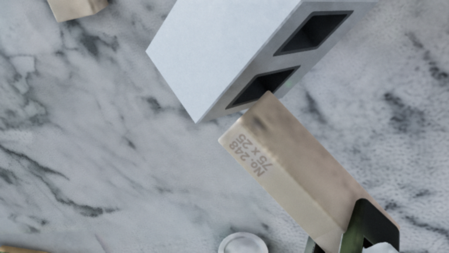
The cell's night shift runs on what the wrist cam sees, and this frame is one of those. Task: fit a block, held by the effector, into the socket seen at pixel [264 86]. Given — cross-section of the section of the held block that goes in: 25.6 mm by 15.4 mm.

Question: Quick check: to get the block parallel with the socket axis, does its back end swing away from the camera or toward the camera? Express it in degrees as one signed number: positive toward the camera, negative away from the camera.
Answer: 15
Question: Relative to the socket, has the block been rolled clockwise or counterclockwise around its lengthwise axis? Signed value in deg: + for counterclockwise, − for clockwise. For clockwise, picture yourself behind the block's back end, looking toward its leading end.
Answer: 7
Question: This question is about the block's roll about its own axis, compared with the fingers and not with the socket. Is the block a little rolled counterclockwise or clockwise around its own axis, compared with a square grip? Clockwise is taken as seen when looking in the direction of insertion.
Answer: Counterclockwise
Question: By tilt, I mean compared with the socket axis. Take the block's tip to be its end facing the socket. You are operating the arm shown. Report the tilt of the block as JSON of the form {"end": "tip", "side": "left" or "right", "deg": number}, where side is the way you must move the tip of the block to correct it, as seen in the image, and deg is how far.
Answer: {"end": "tip", "side": "right", "deg": 8}
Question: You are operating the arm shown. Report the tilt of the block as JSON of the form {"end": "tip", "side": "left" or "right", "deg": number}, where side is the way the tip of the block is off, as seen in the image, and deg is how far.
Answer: {"end": "tip", "side": "left", "deg": 8}
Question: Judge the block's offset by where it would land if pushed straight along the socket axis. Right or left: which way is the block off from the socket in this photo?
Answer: It's off to the left.
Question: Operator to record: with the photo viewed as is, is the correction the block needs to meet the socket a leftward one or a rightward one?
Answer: Rightward
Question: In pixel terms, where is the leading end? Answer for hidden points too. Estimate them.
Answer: x=243, y=114
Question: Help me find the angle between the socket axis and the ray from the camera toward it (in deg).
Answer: 75 degrees
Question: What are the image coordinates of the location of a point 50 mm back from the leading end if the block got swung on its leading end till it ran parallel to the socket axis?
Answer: x=325, y=226
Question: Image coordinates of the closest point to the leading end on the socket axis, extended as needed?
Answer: x=270, y=94
